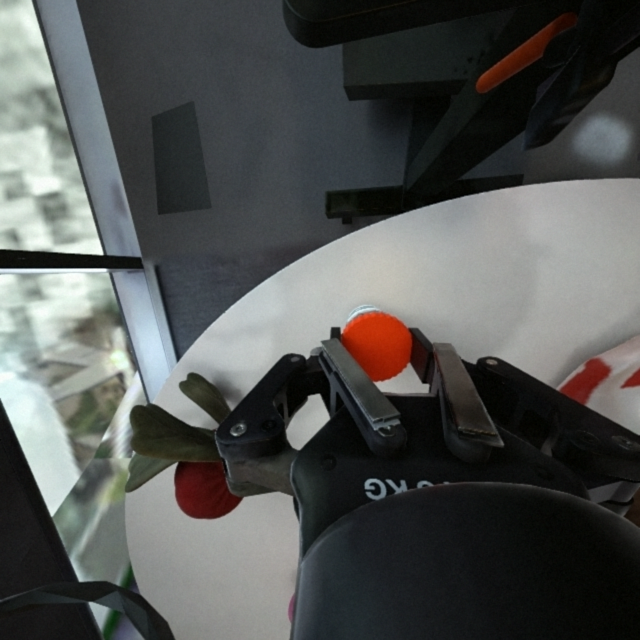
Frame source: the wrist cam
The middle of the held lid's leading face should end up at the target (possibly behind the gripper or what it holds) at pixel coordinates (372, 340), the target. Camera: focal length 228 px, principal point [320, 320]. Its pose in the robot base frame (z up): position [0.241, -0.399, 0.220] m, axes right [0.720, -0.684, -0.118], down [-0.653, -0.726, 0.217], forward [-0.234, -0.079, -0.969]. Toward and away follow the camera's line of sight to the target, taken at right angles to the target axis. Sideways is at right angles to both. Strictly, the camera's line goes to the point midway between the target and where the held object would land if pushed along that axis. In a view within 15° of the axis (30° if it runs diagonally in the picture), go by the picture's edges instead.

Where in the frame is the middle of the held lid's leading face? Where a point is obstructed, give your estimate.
[374, 345]

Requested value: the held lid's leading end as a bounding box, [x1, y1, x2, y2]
[338, 311, 410, 377]

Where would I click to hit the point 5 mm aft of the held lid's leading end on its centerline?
[375, 348]

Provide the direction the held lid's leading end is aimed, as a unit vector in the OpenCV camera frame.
[0.05, -0.31, 0.95]

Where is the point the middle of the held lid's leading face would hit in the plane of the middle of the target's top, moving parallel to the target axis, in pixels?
[373, 343]

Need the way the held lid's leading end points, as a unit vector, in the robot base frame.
[0.02, 0.11, -0.99]

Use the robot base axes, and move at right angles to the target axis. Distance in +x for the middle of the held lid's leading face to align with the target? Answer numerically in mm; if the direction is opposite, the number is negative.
0.9

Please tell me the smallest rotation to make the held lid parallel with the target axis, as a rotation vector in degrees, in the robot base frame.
[-6, 1, 0]

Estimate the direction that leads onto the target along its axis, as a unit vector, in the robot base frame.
[0.00, 0.00, -1.00]

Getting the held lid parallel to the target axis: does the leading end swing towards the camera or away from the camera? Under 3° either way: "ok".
away

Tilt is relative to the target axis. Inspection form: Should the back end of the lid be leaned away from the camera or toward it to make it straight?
The back end should be leaned 6° toward the camera.

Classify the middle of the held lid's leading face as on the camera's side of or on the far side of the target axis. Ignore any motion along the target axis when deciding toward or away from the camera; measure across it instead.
far side

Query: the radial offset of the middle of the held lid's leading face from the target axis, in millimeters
2.1 mm
